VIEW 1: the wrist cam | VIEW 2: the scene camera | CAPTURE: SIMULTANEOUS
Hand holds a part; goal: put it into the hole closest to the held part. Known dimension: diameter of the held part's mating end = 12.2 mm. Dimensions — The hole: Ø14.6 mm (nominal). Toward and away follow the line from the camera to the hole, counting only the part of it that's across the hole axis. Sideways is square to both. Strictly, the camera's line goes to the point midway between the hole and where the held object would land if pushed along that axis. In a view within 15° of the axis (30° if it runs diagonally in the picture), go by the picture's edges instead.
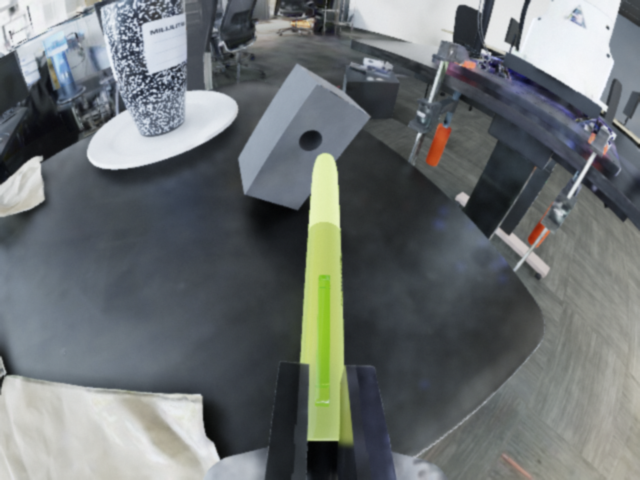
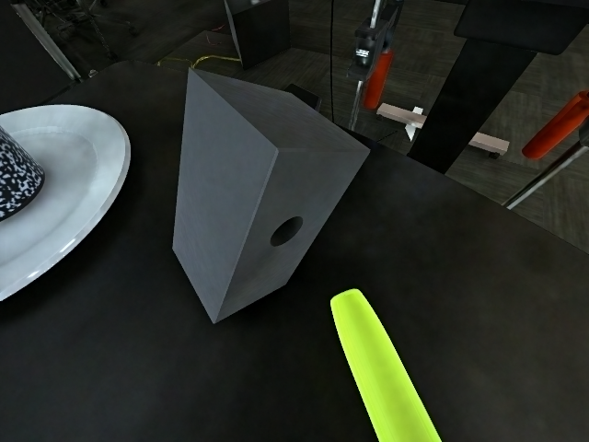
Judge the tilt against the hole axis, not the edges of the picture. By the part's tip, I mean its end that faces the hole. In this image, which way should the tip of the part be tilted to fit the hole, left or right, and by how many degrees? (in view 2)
Left, 18 degrees
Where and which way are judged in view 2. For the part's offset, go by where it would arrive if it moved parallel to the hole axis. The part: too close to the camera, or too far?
Too close
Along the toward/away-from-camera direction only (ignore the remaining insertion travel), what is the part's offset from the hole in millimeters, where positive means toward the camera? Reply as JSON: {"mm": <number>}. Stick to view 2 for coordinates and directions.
{"mm": 4.4}
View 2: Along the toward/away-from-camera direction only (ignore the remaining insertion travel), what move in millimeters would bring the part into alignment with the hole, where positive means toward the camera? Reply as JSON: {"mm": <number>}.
{"mm": -4.4}
